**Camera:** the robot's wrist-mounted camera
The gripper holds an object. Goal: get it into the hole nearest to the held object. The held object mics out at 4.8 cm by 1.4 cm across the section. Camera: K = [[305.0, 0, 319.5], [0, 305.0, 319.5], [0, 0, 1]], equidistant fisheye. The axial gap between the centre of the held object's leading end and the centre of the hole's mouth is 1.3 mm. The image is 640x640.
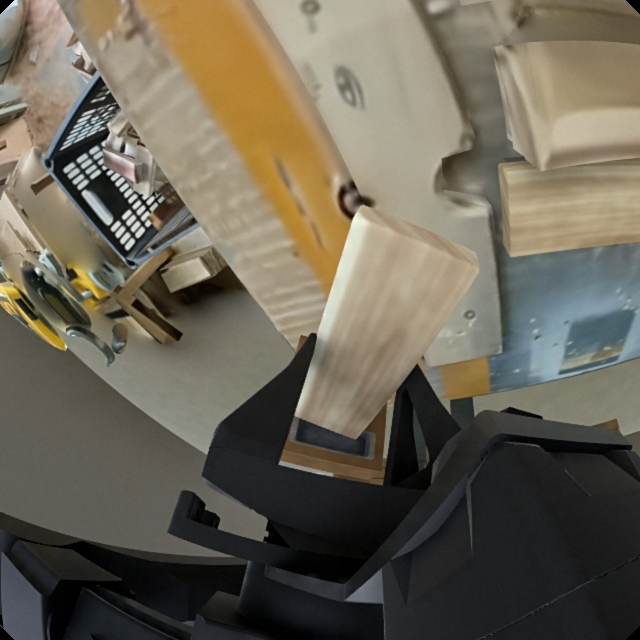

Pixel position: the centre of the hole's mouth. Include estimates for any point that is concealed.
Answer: (334, 437)

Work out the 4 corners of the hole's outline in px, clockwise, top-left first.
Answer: (300, 416), (370, 433), (368, 457), (294, 440)

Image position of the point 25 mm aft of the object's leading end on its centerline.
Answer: (335, 403)

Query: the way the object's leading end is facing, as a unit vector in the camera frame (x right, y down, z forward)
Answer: [-0.21, 0.68, 0.71]

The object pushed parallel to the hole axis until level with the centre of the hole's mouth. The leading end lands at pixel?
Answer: (326, 420)

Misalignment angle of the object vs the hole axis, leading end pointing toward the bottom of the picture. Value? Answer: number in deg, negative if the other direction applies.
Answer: 2

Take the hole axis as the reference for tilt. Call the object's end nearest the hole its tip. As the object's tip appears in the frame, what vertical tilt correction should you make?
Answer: Tip tilted up

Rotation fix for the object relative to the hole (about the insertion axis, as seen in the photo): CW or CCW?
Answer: CCW

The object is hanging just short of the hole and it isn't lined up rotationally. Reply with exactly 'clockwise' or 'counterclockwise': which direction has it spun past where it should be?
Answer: clockwise

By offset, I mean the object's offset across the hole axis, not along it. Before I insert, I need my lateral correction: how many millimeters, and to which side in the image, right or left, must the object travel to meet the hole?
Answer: 5 mm, right

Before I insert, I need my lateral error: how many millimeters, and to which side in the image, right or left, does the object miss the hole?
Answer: 5 mm, left

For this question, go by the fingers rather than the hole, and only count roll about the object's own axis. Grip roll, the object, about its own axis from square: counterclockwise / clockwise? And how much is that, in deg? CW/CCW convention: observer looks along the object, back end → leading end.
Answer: Clockwise, 9 deg

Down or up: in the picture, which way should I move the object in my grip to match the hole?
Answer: down

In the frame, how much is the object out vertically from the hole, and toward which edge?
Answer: 13 mm, toward the top edge
